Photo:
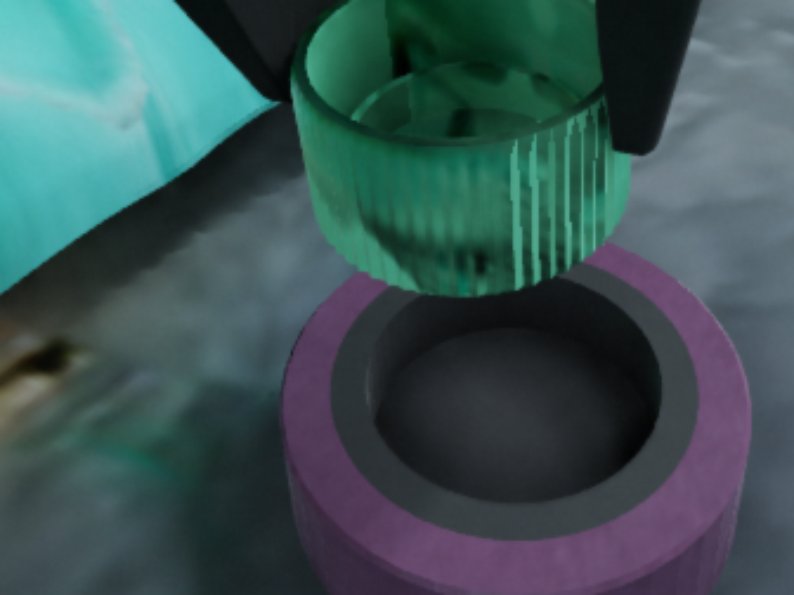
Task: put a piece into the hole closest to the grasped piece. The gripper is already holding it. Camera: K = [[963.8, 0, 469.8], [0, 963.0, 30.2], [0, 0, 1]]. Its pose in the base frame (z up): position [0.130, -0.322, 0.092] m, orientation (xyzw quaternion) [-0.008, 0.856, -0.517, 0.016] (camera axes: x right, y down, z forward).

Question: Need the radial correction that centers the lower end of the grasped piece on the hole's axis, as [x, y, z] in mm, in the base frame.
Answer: [-4.2, -1.7, 0.0]
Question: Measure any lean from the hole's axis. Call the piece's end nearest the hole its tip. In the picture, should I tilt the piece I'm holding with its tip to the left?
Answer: Yes
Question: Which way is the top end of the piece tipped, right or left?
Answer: It's tipped left.
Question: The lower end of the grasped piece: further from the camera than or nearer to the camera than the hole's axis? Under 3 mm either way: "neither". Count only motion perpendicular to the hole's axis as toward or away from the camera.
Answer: neither
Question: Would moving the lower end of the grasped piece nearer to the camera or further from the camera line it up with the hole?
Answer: Further
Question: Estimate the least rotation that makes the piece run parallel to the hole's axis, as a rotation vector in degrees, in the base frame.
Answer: [4, -2, 0]
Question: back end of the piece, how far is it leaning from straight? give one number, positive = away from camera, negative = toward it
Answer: -4°
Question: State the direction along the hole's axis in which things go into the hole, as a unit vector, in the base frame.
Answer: [0.00, 0.00, -1.00]
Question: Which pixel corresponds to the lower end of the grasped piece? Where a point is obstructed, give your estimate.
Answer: (471, 185)
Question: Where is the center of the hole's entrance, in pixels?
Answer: (512, 371)
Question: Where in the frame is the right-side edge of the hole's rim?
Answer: (660, 370)
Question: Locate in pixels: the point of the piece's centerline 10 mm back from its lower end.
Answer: (465, 104)
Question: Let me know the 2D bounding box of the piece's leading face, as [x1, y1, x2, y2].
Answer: [314, 94, 629, 304]
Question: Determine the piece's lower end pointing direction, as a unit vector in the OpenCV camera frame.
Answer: [0.06, 0.85, 0.52]
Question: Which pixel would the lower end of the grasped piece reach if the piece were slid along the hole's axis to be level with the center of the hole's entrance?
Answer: (475, 382)
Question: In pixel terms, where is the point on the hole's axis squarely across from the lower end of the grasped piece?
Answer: (513, 175)
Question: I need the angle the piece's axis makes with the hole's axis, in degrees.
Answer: 4
